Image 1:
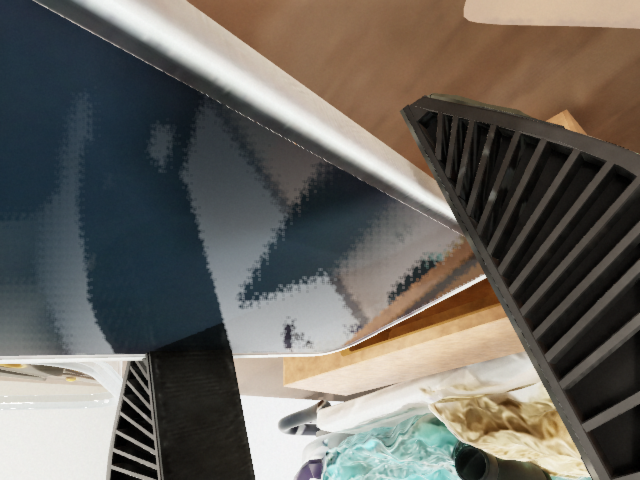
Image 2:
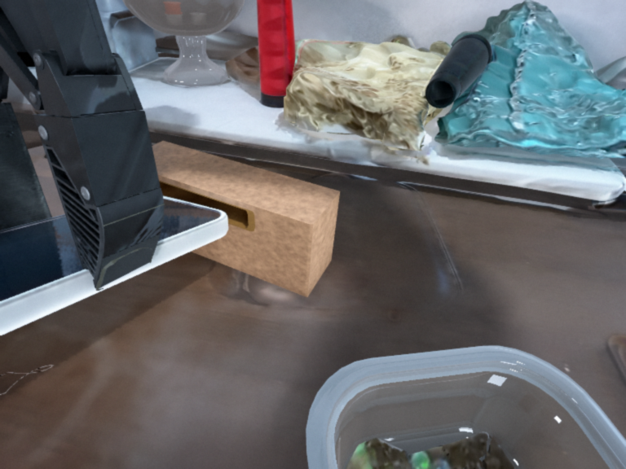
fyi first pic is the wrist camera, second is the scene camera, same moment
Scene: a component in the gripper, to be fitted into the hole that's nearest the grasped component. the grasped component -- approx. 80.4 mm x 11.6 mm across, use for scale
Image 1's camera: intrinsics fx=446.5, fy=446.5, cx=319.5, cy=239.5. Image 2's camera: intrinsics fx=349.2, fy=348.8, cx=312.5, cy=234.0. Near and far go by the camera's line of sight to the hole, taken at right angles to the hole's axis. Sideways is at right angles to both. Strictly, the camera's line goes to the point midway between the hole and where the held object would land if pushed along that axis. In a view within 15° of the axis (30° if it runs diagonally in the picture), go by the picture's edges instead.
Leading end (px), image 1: [412, 299]
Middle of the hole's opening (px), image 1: [430, 305]
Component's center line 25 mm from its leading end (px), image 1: [377, 293]
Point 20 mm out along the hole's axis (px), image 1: [395, 291]
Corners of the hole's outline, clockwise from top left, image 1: [346, 318], [537, 242], [551, 285], [348, 352]
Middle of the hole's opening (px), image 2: [194, 202]
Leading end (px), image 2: [192, 209]
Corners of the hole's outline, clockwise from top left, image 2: [143, 176], [247, 210], [248, 229], [148, 194]
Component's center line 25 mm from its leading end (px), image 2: [158, 221]
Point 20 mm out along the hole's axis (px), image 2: [172, 217]
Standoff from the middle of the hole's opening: 6.1 mm
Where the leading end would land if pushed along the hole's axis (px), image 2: [198, 205]
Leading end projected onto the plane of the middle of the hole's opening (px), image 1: [422, 303]

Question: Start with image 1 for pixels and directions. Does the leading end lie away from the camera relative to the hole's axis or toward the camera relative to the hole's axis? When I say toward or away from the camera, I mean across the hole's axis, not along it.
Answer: Away

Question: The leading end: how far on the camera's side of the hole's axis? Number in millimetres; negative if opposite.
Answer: -3.3

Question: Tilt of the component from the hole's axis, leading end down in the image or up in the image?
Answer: Up

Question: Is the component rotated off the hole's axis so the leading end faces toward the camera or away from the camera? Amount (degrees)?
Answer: 14 degrees away

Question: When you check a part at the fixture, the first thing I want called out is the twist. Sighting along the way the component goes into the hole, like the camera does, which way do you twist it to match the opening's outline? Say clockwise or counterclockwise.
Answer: clockwise

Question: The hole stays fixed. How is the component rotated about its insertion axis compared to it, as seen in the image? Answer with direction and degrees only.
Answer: counterclockwise 9 degrees

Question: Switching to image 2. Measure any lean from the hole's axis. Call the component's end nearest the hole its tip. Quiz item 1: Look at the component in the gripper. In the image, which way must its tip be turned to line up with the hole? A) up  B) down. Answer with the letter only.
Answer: A

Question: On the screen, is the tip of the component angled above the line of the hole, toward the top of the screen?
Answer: No
